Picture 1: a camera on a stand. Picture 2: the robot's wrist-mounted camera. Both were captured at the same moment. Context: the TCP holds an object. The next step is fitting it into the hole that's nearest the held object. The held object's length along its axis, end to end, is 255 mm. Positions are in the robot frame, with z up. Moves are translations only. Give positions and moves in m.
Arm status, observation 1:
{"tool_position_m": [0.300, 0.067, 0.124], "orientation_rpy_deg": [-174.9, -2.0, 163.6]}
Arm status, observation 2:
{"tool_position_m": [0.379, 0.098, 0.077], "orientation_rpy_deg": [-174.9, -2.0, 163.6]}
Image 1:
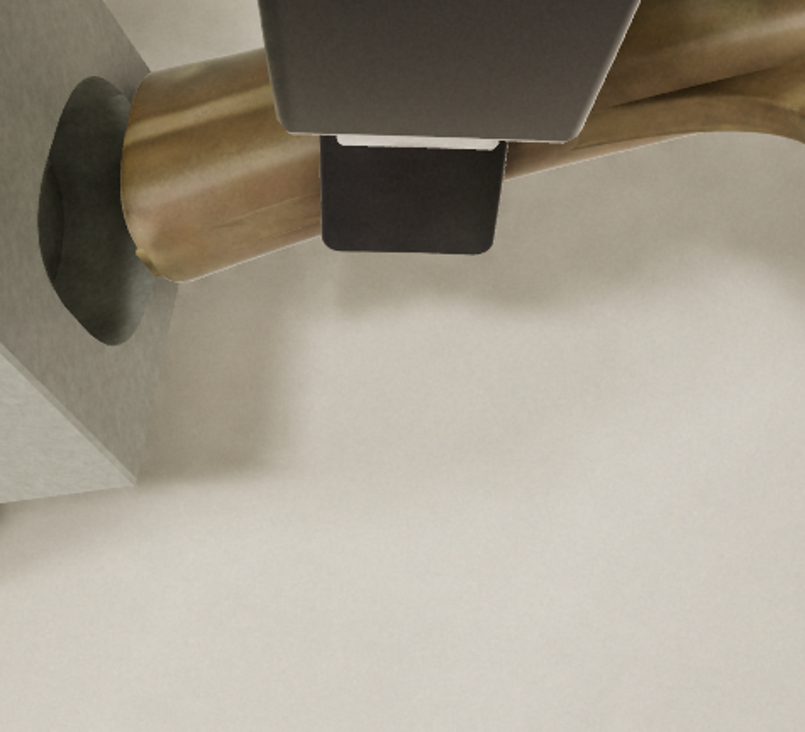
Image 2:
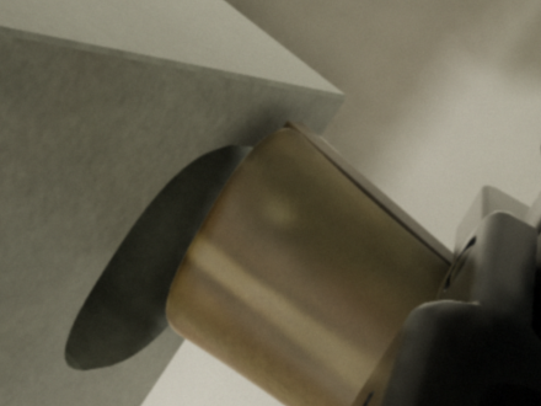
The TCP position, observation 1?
[0.300, 0.067, 0.124]
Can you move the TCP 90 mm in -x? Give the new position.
[0.289, 0.098, 0.077]
